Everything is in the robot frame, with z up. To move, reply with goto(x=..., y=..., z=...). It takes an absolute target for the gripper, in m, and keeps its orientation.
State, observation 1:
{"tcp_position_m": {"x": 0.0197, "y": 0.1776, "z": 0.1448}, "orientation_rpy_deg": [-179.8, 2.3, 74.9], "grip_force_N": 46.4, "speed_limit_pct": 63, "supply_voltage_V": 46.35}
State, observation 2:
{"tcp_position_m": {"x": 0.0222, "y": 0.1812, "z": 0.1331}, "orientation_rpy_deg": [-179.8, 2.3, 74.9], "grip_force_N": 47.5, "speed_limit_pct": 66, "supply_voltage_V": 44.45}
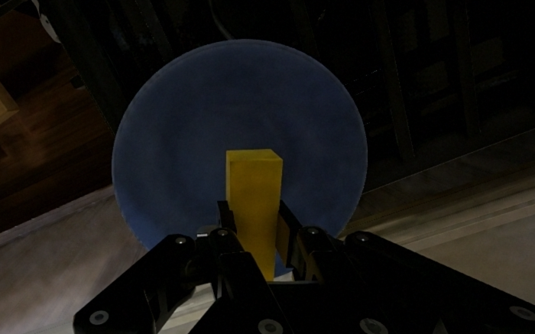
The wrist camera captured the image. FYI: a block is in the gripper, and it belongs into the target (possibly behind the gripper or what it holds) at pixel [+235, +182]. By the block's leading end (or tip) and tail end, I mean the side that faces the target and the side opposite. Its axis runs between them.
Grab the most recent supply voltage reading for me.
44.45 V
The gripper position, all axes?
{"x": 0.0222, "y": 0.1812, "z": 0.1331}
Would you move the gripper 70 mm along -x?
goto(x=-0.0478, y=0.1812, z=0.1331)
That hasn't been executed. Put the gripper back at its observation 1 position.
goto(x=0.0197, y=0.1776, z=0.1448)
